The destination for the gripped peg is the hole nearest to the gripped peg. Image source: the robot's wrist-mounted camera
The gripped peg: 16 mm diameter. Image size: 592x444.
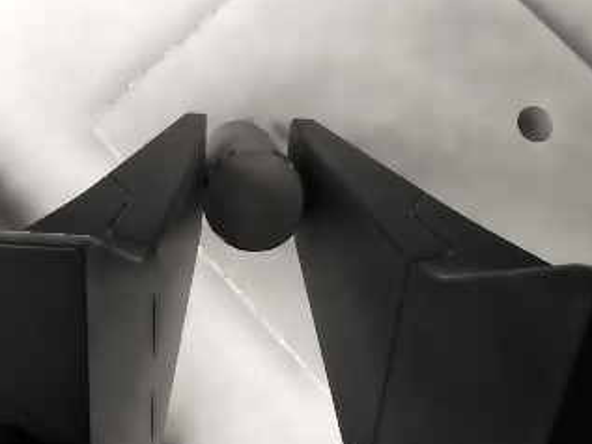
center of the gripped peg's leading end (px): (238, 153)
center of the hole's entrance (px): (250, 153)
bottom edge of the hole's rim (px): (251, 188)
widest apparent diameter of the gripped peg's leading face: 68 px
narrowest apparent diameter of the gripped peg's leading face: 67 px
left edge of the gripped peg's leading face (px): (205, 153)
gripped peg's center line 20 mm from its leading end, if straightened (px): (250, 153)
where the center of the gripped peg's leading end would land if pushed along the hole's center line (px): (237, 154)
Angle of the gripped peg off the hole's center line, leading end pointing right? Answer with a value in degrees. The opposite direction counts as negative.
5
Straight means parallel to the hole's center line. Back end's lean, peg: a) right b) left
b
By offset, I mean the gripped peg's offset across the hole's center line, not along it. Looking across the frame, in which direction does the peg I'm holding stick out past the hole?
To the left.
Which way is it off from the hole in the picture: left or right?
Left
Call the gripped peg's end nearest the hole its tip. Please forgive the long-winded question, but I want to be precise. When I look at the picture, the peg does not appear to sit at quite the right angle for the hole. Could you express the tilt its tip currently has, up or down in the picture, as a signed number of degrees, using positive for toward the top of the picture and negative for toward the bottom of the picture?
+9°
